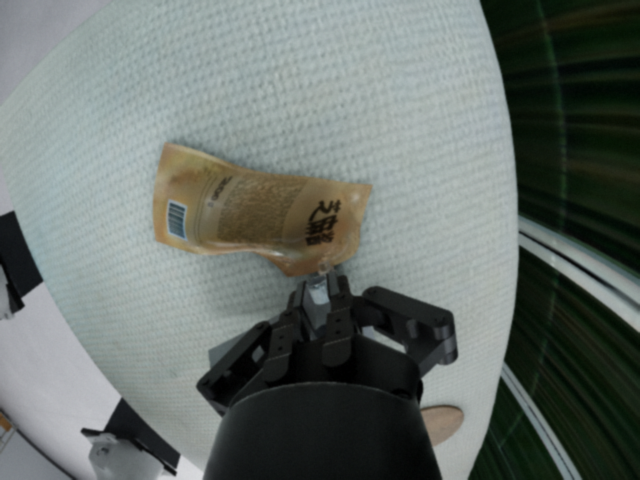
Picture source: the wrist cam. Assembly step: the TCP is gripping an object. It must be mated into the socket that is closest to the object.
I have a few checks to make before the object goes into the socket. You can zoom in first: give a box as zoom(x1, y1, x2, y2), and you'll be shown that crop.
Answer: zoom(280, 260, 380, 360)
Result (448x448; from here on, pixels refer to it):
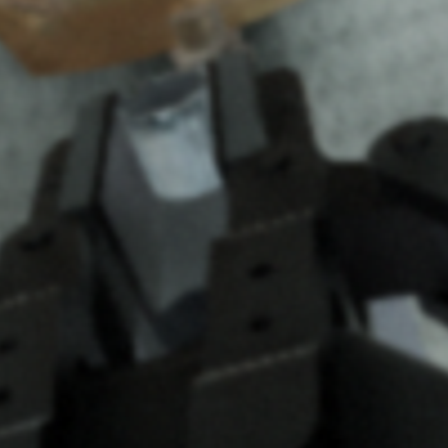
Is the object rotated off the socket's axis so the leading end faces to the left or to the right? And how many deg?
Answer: 0°
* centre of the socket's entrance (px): (200, 318)
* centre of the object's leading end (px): (199, 176)
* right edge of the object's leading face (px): (242, 158)
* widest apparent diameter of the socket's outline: 98 px
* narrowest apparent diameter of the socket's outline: 59 px
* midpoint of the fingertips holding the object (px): (184, 144)
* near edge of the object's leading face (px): (208, 195)
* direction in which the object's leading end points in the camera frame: [0.35, 0.91, 0.23]
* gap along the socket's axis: 26.9 mm
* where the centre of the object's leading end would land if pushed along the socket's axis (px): (249, 297)
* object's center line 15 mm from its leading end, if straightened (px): (168, 101)
